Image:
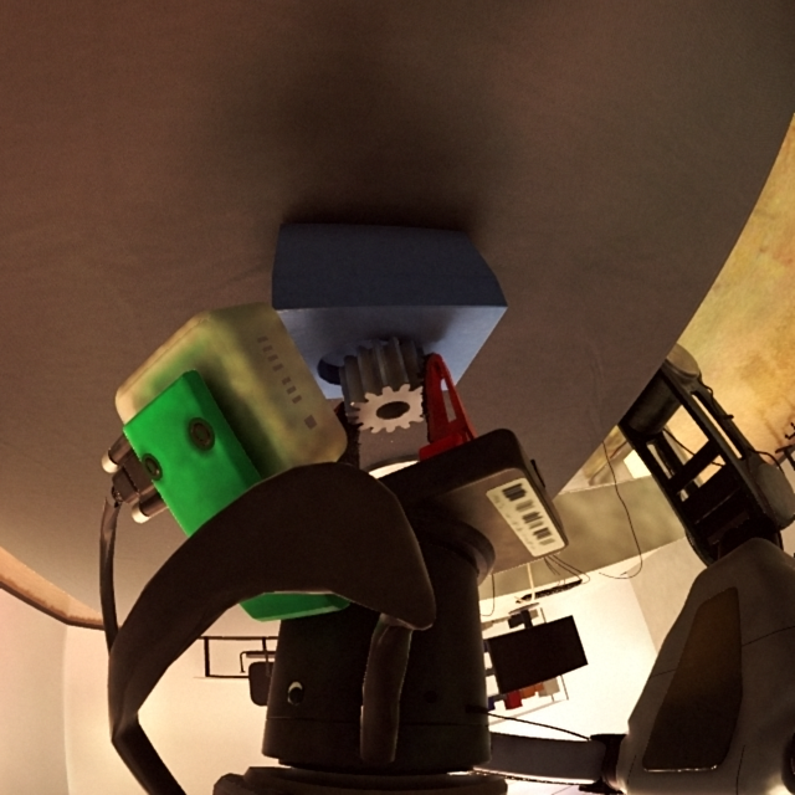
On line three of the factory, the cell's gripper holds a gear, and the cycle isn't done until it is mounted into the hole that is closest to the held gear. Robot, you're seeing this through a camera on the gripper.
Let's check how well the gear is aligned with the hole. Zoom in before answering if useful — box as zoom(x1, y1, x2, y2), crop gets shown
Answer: zoom(280, 280, 490, 490)
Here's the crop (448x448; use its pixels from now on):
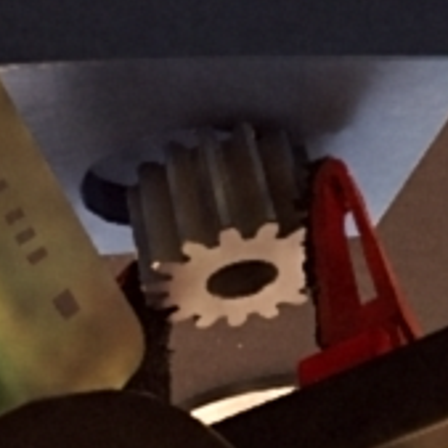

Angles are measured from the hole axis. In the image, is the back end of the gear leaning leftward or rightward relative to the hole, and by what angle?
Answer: Rightward, 1.8°

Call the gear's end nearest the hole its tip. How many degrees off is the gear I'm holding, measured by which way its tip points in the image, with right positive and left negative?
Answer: -1.8°

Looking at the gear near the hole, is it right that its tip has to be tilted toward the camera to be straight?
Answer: Yes

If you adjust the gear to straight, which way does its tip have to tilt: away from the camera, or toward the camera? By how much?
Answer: Toward the camera, 6.3 degrees

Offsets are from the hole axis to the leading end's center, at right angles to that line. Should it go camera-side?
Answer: No.

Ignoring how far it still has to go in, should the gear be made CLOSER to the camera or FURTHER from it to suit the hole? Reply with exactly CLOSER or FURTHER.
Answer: FURTHER

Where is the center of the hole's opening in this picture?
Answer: (175, 183)

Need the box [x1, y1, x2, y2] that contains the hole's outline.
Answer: [79, 128, 270, 228]

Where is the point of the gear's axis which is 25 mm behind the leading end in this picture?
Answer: (242, 278)

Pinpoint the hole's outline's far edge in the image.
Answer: (184, 225)

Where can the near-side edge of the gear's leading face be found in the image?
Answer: (211, 124)

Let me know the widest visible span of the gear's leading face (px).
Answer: 187 px

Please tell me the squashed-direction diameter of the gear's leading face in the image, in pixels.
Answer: 109 px

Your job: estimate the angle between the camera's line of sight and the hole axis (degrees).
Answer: 60.4 degrees

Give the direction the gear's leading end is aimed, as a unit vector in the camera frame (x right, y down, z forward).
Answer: [-0.20, -0.84, 0.51]

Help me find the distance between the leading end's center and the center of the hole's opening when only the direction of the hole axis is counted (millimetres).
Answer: 3.9 mm

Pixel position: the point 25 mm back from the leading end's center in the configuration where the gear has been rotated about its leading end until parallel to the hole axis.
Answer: (239, 285)

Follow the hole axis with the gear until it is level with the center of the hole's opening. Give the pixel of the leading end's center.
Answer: (217, 169)

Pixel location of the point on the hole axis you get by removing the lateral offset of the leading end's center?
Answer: (177, 197)

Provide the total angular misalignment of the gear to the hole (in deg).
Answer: 6.6 degrees
